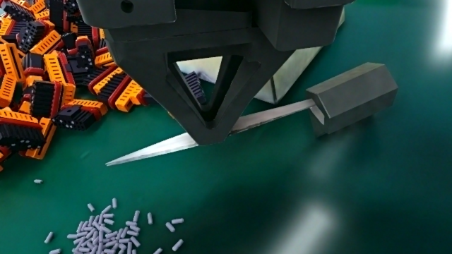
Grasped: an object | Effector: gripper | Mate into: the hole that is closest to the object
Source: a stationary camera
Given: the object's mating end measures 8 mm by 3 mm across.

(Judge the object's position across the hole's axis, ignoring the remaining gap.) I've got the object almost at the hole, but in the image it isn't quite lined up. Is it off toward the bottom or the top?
top
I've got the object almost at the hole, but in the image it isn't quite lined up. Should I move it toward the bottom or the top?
bottom
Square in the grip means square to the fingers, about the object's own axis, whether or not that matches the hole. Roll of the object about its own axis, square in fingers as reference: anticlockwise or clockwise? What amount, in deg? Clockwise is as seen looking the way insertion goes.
Hard to tell from this view: somewhere between 9° clockwise and 25° anticlockwise. A closer look or another angle would help.
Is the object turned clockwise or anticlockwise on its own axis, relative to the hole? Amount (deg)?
Can't tell exactly from this view: somewhere between 4° clockwise and 30° anticlockwise. I'd look again from closer, or from another side.
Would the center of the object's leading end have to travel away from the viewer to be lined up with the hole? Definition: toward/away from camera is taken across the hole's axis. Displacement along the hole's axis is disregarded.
yes
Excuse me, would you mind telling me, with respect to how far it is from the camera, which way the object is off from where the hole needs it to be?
Too near the camera
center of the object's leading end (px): (313, 102)
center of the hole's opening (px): (316, 111)
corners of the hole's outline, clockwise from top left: (310, 99), (323, 114), (322, 124), (310, 109)
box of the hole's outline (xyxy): [310, 99, 323, 124]
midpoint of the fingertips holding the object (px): (208, 135)
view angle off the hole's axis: 70°
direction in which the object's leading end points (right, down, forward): [0.96, -0.29, 0.05]
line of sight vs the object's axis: 69°
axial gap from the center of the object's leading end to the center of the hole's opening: 0 mm
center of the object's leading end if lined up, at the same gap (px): (316, 111)
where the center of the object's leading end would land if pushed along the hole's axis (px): (314, 101)
